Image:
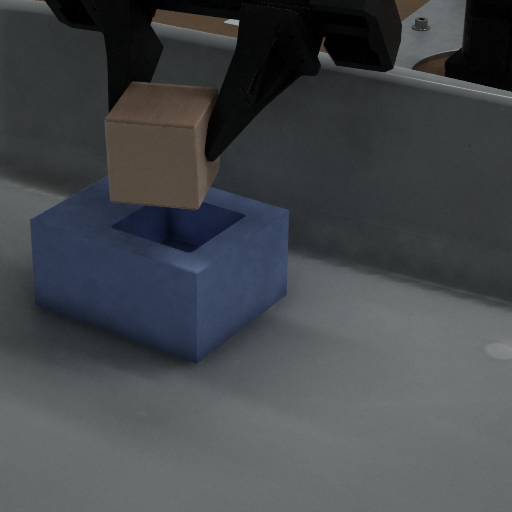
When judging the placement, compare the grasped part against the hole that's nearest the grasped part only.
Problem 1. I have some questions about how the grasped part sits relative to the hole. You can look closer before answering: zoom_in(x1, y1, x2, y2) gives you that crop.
zoom_in(40, 70, 350, 380)
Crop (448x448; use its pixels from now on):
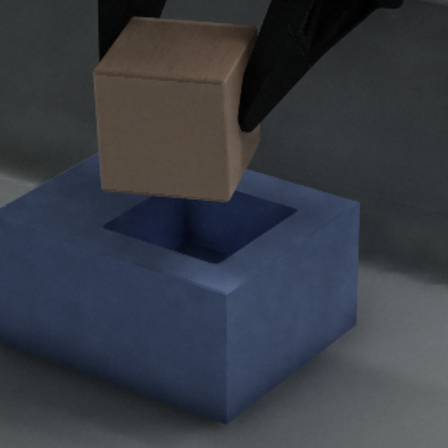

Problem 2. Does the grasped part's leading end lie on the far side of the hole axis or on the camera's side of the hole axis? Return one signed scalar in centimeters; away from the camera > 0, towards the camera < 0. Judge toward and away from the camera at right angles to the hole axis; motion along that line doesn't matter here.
-1.18

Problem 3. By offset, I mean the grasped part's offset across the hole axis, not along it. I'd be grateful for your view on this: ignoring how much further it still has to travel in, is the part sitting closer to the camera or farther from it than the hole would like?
closer
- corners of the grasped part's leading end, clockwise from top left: (138, 132), (261, 142), (229, 204), (100, 192)
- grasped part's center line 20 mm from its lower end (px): (179, 114)

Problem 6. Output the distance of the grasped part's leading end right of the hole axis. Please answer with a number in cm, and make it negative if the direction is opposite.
-0.61

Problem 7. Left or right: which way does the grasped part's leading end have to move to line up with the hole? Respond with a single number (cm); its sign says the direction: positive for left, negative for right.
-0.61

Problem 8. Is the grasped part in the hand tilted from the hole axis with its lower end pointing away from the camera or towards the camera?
away

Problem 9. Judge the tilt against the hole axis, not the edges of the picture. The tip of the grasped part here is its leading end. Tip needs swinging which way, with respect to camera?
Toward the camera.
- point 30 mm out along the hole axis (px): (199, 141)
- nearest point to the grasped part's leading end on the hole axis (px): (200, 152)
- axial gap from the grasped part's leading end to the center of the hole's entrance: 2.57 cm

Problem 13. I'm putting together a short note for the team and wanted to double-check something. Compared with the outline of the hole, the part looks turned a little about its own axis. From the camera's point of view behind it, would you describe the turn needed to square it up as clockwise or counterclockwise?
Clockwise
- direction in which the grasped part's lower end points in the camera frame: [0.01, 0.86, 0.50]

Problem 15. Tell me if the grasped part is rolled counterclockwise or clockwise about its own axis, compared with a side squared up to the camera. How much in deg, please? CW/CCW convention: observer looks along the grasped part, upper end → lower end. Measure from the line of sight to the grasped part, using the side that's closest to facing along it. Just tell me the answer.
clockwise, 17°

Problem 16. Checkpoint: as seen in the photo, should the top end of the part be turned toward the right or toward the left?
right

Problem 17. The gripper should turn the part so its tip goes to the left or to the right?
So the tip goes to the left.
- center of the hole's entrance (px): (200, 218)

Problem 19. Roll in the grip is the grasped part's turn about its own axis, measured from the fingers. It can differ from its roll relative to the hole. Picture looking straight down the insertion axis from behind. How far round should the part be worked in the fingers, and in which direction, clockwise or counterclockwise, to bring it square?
9° clockwise

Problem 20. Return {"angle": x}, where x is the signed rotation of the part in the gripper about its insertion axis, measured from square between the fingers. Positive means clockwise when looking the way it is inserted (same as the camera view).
{"angle": -9}
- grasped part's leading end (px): (182, 167)
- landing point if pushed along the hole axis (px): (183, 233)
